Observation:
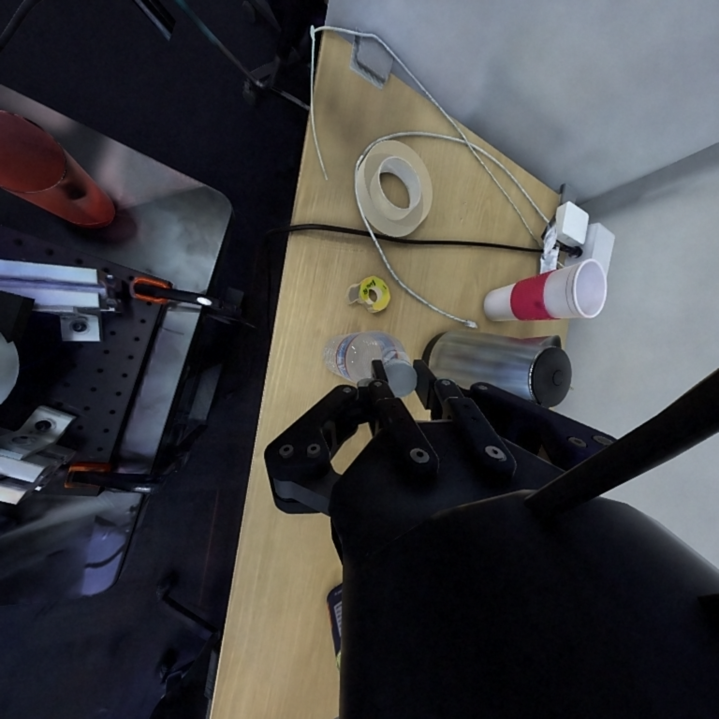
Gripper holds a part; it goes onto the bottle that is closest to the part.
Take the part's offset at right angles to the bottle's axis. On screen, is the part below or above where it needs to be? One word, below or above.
below
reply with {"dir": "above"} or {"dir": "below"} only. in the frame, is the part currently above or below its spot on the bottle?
{"dir": "below"}
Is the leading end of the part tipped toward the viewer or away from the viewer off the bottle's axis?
away
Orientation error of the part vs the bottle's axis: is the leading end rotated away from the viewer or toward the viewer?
away
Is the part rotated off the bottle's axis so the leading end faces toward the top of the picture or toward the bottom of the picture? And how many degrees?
12° up
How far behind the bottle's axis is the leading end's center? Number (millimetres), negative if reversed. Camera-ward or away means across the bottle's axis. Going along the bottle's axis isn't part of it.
-10.1
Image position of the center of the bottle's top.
(399, 364)
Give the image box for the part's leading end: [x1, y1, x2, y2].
[377, 358, 414, 393]
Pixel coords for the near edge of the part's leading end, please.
(378, 371)
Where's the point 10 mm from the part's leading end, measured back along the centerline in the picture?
(398, 379)
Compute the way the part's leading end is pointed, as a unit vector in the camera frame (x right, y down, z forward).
[-0.03, -0.21, 0.98]
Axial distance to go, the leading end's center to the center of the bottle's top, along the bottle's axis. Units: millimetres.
15.6 mm
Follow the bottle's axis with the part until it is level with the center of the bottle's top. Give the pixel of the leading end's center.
(386, 373)
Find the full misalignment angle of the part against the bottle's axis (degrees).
21
